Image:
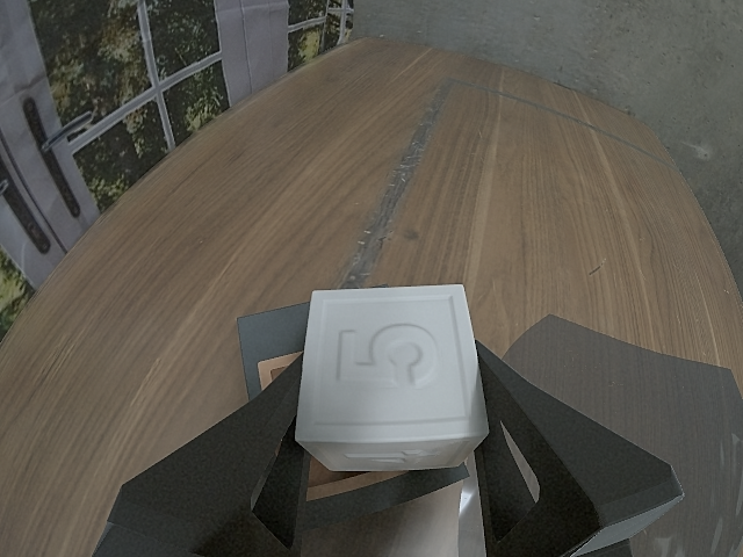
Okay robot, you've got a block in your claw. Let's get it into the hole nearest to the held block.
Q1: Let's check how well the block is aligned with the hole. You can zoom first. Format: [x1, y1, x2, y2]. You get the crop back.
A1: [170, 177, 550, 557]
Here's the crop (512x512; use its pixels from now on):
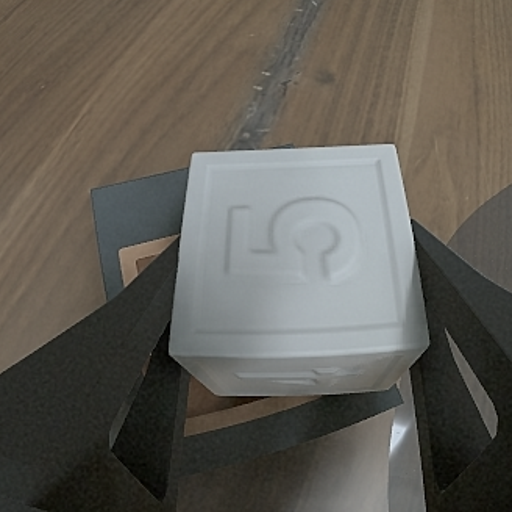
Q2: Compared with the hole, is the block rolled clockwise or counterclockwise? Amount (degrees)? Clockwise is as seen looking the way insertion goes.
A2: clockwise, 18.4°
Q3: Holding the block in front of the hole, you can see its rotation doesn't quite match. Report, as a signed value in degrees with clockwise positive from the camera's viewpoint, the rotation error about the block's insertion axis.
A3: +18.4 degrees
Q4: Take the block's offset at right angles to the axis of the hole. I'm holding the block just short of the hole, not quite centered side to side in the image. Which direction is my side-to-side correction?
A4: Leftward.
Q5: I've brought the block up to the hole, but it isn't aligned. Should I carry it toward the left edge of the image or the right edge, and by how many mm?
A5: The left edge, 19.7 mm
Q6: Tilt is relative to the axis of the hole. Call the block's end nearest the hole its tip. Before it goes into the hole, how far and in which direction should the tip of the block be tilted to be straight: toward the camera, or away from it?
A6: 1.7° away from the camera
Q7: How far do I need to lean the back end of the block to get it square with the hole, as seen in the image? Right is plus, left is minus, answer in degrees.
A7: 8.2°
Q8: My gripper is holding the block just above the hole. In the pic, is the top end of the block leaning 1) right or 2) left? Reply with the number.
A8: 2
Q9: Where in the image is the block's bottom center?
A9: (300, 315)
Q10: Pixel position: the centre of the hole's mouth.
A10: (236, 316)
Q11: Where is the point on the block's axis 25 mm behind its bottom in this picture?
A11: (298, 285)
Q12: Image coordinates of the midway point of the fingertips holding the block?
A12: (297, 245)
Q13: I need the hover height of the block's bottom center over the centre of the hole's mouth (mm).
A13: 9.0 mm
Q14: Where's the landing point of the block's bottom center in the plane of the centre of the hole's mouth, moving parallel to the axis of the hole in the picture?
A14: (296, 323)
